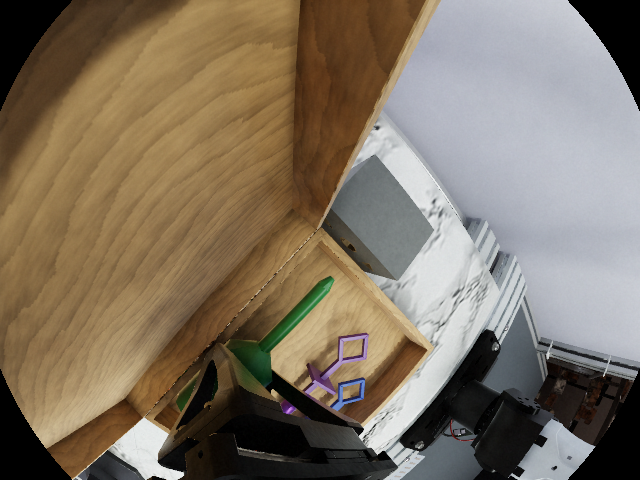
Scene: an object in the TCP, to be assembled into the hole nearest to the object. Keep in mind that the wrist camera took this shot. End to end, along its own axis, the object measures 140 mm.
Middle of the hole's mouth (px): (348,244)
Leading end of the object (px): (332,277)
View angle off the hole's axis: 75 deg
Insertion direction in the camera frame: [0.66, -0.72, 0.20]
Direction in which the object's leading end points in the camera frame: [0.69, -0.72, 0.11]
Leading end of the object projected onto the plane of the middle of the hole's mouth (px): (356,250)
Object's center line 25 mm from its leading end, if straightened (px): (304,308)

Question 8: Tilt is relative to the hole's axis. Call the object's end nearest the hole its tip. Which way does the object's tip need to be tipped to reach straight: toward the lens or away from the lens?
Away from the lens, by 5°.

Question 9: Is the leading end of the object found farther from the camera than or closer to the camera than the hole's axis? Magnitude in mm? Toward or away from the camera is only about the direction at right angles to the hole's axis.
Can't tell exactly from this view: somewhere between 11 mm closer and 0 mm. A closer look or another angle would help.

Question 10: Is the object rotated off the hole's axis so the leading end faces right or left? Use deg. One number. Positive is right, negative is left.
2

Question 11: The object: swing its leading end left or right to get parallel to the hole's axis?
Left
